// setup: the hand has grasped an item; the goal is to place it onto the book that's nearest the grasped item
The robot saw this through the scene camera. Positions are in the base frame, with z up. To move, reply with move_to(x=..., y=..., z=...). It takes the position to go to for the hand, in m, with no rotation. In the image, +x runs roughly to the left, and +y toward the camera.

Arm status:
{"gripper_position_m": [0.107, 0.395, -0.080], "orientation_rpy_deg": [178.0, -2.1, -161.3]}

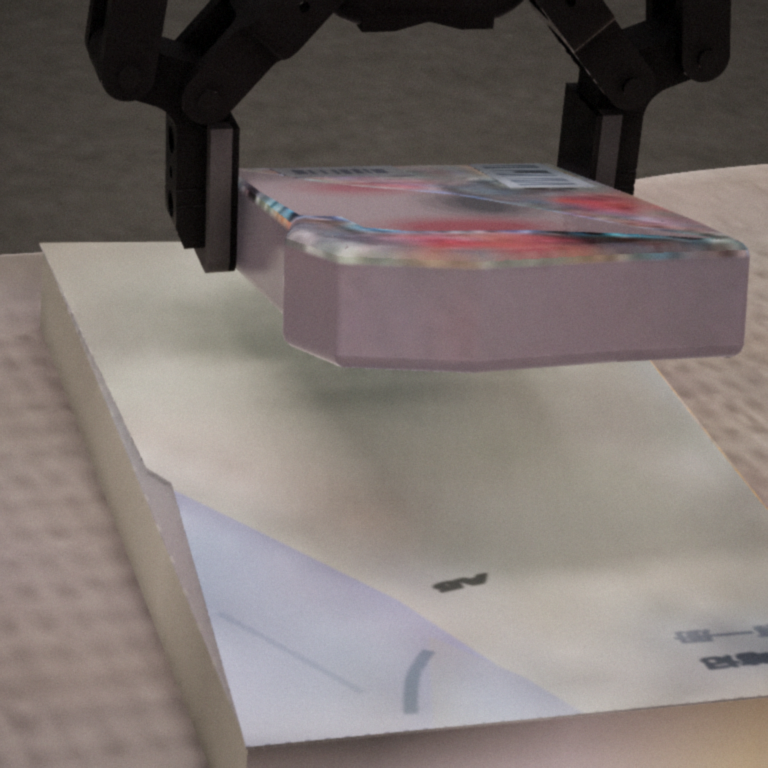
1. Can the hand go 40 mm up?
move_to(x=0.107, y=0.395, z=-0.040)

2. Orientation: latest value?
[178.0, -2.1, -161.3]
